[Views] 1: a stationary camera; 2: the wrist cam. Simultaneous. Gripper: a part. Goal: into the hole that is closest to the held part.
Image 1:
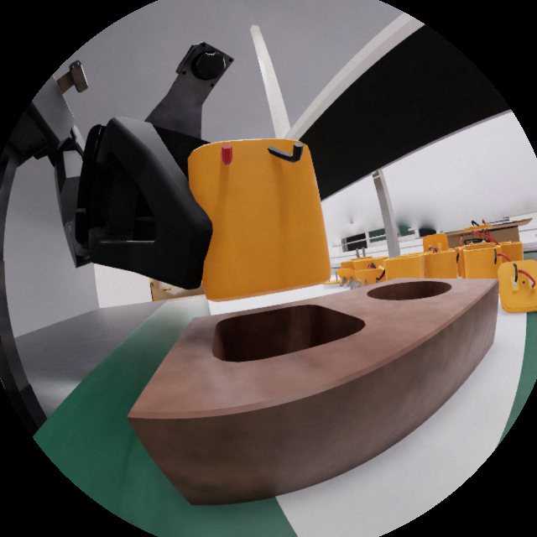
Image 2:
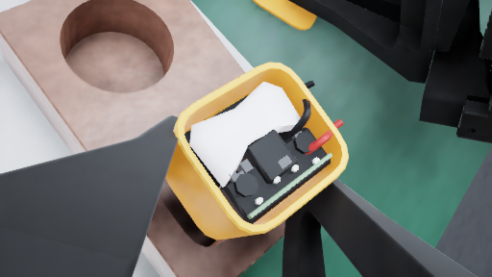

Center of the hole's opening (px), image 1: (279,324)
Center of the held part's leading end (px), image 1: (264,290)
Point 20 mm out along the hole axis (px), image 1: (269,249)
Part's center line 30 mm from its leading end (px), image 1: (248,186)
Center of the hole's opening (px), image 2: (217,173)
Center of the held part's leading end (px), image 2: (226,175)
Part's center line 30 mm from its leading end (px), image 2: (261,146)
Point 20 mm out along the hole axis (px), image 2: (236,154)
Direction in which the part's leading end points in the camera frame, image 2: [-0.31, 0.30, 0.91]
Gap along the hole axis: 9.6 mm
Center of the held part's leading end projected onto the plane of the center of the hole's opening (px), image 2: (217,182)
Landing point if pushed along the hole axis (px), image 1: (269,324)
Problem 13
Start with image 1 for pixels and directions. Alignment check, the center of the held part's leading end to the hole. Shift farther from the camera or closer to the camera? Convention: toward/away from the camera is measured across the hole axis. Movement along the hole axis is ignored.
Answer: Closer
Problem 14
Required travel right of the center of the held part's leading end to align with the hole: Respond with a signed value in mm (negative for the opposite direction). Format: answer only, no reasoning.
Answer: 2.7
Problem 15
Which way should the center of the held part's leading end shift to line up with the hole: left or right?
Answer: Right
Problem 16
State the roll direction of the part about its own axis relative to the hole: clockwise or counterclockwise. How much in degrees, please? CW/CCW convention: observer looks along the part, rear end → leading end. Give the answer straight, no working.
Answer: Clockwise, 2°
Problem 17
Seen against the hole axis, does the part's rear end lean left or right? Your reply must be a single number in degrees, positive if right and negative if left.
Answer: -1
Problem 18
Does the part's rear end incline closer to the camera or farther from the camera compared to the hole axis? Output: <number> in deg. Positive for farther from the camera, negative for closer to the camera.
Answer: 2
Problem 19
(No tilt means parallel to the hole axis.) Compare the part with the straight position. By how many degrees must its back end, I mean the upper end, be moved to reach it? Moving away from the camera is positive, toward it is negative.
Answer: -2°
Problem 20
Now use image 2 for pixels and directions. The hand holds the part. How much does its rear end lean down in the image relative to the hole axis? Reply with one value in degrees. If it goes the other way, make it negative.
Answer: 2
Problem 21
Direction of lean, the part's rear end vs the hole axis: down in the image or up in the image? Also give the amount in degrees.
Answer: Down, 2°
